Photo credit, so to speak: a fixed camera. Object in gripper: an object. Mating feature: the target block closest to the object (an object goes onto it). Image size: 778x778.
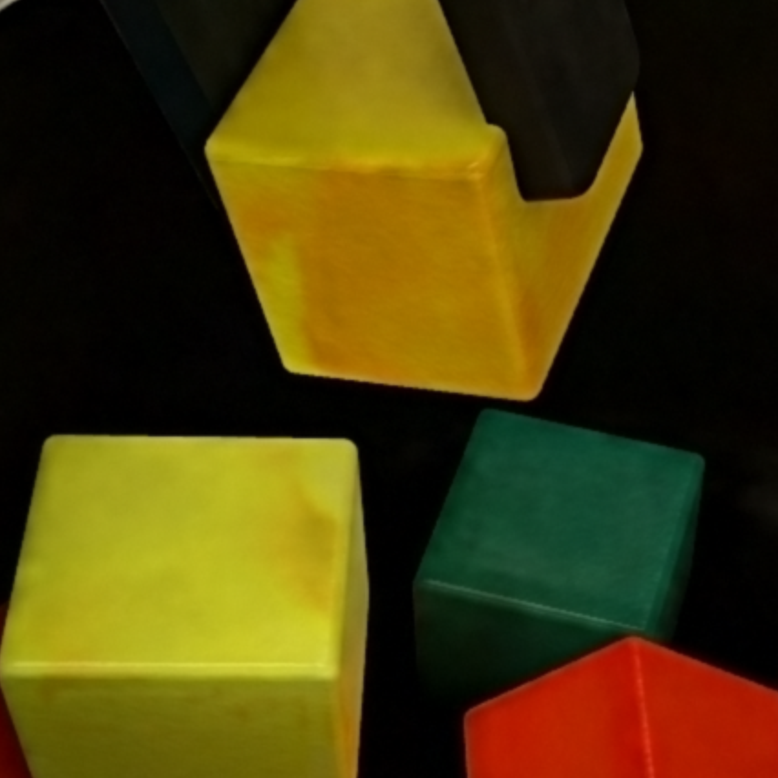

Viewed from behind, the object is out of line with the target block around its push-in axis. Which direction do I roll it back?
Counterclockwise
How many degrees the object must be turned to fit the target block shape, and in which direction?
2.1° counterclockwise
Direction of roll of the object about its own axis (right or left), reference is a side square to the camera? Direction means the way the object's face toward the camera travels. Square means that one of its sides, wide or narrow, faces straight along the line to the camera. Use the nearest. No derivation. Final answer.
left
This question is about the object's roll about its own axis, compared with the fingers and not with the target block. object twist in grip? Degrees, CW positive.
+1.7°
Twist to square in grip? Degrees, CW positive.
-1.7°
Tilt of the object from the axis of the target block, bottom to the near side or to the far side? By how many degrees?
near side, 2.8°
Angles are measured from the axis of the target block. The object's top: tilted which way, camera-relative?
Away from the camera.
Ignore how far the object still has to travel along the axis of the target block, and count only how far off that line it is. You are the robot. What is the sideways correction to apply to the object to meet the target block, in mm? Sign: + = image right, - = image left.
+11.2 mm
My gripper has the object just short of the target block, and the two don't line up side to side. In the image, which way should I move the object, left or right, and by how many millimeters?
Right, 11.2 mm
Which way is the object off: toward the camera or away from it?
Toward the camera, 7.0 mm.
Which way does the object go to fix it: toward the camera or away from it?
Away from the camera, 7.0 mm.
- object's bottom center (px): [471, 256]
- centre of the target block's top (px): [563, 515]
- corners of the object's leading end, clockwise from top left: [414, 128], [649, 143], [537, 407], [279, 378]
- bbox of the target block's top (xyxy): [408, 401, 708, 640]
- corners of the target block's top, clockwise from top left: [481, 401], [708, 451], [653, 640], [408, 583]
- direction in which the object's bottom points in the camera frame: [0.16, 0.66, 0.73]
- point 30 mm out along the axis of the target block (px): [570, 354]
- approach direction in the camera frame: [-0.03, 0.63, 0.78]
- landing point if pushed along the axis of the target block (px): [474, 556]
